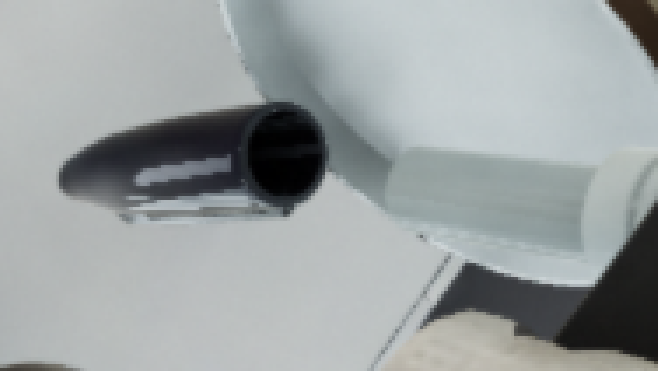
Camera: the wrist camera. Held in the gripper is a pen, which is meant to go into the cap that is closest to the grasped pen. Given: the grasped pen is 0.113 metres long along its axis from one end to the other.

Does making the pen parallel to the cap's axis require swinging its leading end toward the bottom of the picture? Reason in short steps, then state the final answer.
Leading end at [419, 188]
20 mm back along its center line: [568, 210]
If it were straight, that would be at [567, 177]
The difference has a component of 32.5 px toward the bottom of the picture
At about 11.07 px/mm, that's 32.5 / 11.07 = 2.9 mm
Its tail end leans asin(2.9 / 20) = 8° that way, so its leading end points toward the top of the picture
Answer: Yes
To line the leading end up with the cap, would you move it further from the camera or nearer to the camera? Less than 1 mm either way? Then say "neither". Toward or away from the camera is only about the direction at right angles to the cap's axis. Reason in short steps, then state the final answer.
Leading end at [419, 188], cap at [285, 153]
Gap along the axis ≈ 25.5 mm
Pushed straight in, it lands at [272, 199]
Its miss has a component of 16.8 px nearer to the camera
Scale that way ≈ 7.24 px/mm
Offset = 16.8 / 7.24 = 2.3 mm
Answer: Further
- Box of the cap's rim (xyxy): [247, 110, 321, 197]
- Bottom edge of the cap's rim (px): [289, 197]
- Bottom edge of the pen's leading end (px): [418, 232]
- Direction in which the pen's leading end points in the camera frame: [-0.77, -0.02, 0.64]
